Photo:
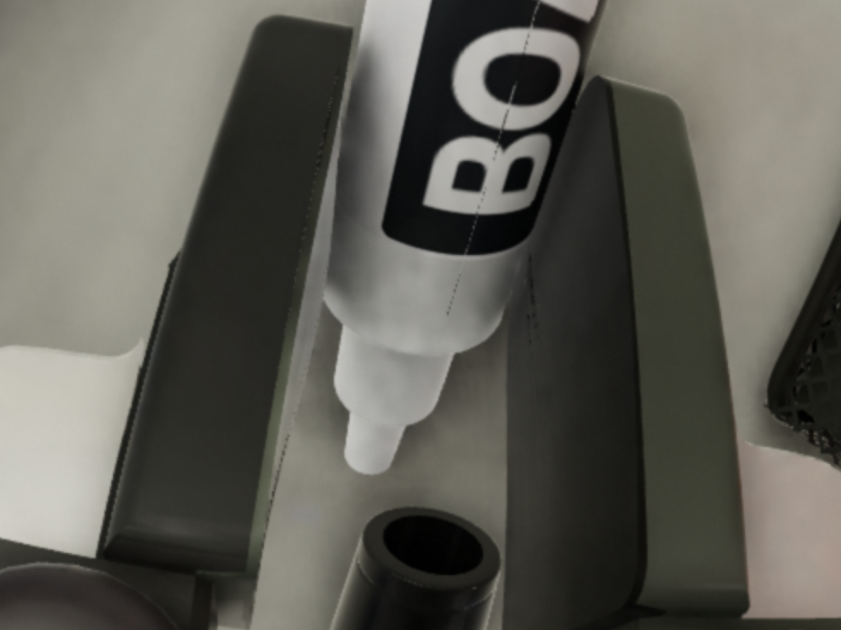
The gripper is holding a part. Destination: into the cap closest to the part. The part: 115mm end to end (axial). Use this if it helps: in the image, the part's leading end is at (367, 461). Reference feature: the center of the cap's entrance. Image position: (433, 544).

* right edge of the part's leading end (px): (390, 467)
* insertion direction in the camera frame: [-0.21, 0.95, 0.23]
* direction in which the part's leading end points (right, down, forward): [-0.19, 0.79, 0.58]
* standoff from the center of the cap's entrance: 5.6 mm
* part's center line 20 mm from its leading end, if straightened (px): (404, 289)
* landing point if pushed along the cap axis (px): (357, 503)
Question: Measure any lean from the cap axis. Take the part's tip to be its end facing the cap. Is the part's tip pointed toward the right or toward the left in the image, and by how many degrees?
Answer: Toward the left, 3°
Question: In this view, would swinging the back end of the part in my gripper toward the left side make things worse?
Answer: No
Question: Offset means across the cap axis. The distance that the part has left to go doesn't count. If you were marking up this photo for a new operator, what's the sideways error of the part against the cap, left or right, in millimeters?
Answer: Left, 9.1 mm
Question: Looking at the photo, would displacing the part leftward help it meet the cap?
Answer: No
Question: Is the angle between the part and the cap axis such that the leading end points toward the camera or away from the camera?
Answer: away
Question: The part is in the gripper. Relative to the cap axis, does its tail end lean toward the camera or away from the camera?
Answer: toward
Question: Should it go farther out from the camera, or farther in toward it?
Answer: Farther in toward the camera, 4.5 mm.
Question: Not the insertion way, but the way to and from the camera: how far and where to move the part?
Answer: 4.5 mm closer to the camera
